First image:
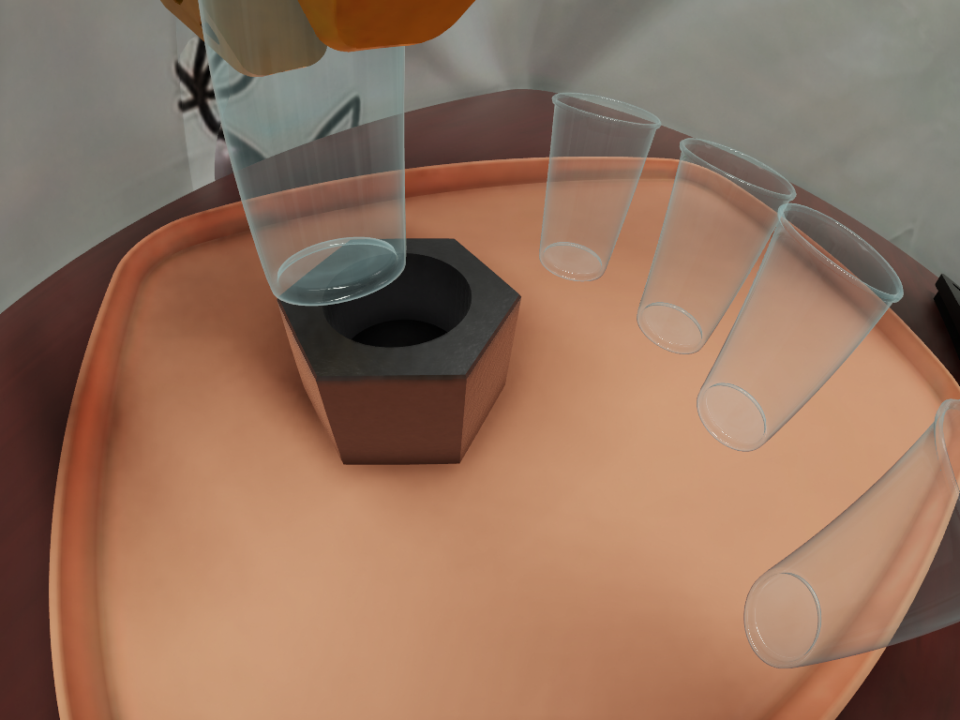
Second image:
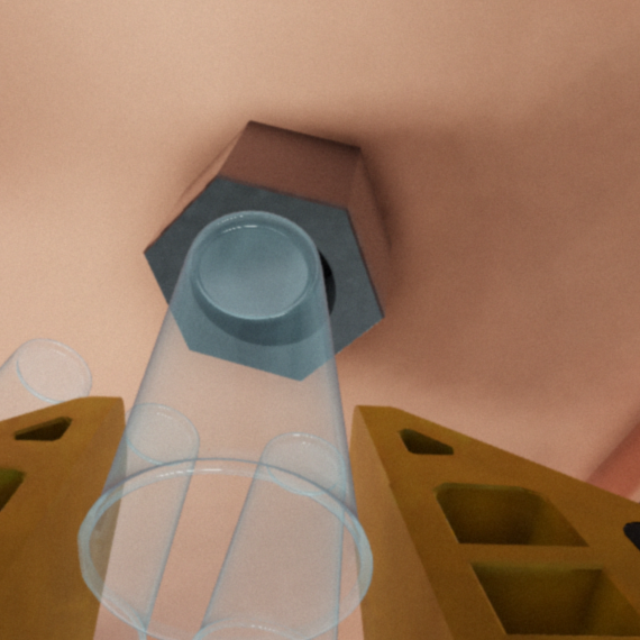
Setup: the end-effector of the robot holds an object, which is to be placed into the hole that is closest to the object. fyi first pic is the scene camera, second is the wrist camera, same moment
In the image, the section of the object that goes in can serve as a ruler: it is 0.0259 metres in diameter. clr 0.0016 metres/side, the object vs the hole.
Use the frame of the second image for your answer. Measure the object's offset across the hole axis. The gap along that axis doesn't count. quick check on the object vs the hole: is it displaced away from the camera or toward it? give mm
toward the camera, 10.9 mm

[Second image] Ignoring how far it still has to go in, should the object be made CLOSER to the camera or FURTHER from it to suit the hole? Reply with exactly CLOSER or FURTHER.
FURTHER

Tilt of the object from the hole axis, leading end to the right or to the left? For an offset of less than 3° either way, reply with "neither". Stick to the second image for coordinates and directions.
left

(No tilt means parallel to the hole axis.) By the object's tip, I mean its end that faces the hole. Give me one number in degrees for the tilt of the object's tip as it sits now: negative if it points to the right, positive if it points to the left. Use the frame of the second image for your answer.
+9°
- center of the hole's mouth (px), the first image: [396, 293]
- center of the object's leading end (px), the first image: [337, 269]
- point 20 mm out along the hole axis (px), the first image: [392, 200]
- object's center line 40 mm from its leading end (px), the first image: [305, 24]
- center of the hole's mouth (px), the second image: [261, 285]
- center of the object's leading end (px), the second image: [254, 267]
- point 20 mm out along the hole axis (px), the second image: [236, 353]
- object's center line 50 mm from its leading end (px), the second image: [227, 529]
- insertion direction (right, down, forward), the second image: [0.20, -0.43, 0.88]
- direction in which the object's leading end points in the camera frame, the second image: [0.04, -0.47, 0.88]
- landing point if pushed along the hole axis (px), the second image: [266, 237]
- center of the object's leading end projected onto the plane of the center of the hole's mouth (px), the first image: [345, 316]

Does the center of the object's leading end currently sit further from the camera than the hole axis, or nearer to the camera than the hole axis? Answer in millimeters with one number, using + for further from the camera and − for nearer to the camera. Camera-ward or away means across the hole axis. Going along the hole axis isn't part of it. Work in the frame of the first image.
-4.8

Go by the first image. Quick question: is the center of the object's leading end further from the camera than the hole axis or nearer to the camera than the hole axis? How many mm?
nearer, 4.8 mm
